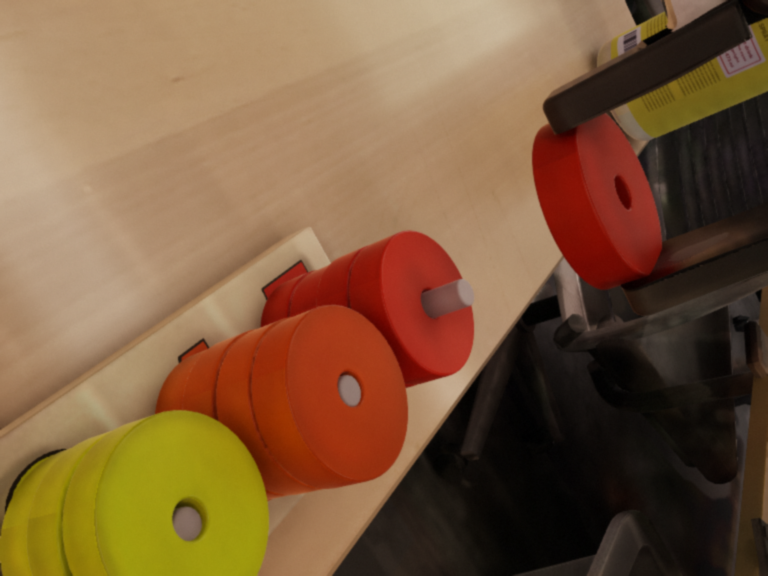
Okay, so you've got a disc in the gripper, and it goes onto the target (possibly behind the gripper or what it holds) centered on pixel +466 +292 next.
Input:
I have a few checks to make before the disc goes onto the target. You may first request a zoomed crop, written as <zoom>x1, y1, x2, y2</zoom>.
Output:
<zoom>270, 70, 610, 410</zoom>
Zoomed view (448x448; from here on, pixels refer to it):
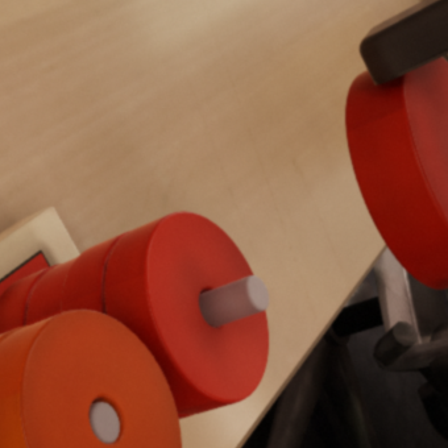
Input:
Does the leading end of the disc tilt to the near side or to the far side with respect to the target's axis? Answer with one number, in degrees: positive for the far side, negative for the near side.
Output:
-0.7
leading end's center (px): (405, 180)
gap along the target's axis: 33.8 mm
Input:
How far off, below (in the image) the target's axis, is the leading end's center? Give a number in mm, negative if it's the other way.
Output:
-9.2
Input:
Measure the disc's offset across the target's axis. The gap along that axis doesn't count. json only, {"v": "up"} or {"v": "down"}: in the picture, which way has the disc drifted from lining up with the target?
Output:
{"v": "up"}
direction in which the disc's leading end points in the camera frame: [-0.76, 0.29, 0.58]
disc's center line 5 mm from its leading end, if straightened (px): (433, 169)
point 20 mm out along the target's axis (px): (355, 258)
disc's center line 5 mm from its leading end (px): (433, 169)
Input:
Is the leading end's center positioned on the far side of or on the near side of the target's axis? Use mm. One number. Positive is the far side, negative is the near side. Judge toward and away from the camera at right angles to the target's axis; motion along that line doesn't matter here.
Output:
-1.8
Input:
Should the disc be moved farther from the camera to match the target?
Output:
Yes
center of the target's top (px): (259, 292)
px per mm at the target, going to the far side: 2.9
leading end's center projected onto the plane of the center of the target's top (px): (236, 246)
